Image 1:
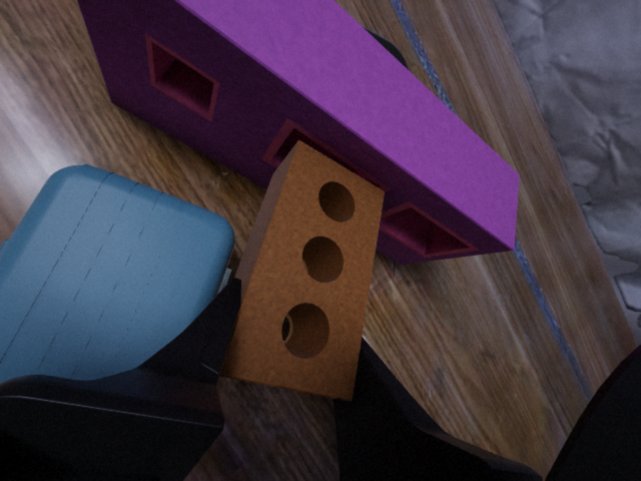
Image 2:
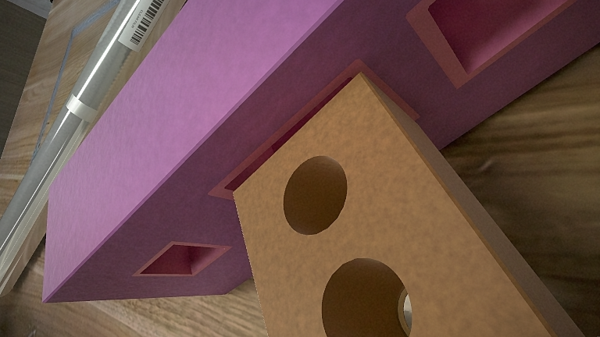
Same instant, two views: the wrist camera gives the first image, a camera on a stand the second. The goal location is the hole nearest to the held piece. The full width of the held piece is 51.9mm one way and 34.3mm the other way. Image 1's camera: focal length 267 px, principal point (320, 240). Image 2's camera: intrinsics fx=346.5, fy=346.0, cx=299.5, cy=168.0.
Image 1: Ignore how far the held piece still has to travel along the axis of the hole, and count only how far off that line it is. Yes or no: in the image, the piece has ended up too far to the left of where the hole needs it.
No
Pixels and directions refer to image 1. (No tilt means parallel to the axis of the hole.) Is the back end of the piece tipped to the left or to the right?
right
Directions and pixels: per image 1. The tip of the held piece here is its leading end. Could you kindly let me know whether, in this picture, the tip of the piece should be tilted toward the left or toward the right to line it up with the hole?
The tip should be tilted toward the right.
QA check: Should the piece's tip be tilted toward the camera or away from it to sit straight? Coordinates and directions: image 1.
The tip should be tilted 4° toward the camera.
